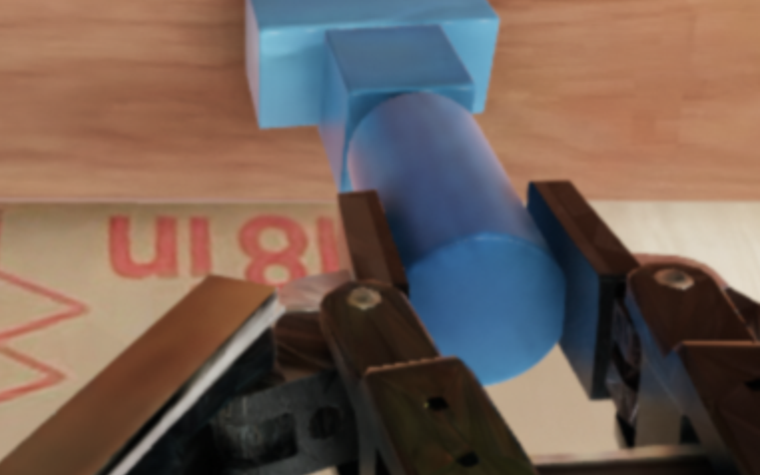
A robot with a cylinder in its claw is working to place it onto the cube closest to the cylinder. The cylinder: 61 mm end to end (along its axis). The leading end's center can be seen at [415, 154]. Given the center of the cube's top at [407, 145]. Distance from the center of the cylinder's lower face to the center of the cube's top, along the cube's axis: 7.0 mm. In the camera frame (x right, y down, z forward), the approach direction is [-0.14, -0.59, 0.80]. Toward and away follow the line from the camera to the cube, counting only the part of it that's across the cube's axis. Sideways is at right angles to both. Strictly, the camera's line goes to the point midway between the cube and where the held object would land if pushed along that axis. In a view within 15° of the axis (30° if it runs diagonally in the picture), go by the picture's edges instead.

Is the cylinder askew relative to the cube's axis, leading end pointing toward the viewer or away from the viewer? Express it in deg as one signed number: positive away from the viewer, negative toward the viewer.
13
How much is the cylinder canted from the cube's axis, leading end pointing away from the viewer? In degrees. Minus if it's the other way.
13
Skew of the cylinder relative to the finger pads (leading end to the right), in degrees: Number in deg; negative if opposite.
0
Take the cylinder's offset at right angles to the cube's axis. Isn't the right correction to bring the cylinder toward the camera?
No
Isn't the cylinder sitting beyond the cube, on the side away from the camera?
No
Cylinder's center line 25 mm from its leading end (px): [436, 209]
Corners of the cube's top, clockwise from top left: [349, 92], [479, 85], [459, 193], [339, 202]
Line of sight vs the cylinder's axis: 27°
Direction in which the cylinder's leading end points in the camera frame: [-0.03, -0.41, 0.91]
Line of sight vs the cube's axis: 40°
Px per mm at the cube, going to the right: 4.5
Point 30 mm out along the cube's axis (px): [445, 233]
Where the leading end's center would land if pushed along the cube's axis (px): [407, 136]
